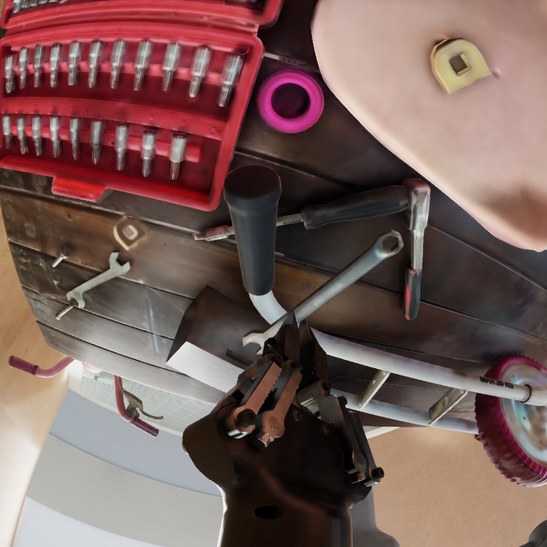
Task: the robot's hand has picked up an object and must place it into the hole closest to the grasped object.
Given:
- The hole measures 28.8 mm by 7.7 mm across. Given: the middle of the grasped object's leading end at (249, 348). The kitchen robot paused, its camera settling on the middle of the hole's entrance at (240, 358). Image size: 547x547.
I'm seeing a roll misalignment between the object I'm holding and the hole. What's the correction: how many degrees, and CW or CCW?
7° CCW
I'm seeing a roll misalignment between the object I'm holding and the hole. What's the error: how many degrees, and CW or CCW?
7° CW
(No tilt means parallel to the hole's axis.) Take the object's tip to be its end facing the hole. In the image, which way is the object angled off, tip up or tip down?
Tip up
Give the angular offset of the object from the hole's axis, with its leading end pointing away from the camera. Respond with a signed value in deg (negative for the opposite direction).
0
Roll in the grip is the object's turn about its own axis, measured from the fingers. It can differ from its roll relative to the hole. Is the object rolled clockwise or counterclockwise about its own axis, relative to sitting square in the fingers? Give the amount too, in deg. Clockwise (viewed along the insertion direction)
0°
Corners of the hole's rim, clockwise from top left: (227, 348), (254, 361), (253, 368), (225, 355)
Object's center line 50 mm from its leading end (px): (289, 320)
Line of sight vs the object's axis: 46°
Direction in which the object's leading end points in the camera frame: [-0.65, 0.58, 0.50]
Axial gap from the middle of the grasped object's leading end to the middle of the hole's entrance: 14 mm
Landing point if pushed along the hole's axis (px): (240, 356)
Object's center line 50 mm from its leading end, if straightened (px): (288, 318)
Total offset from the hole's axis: 3 mm
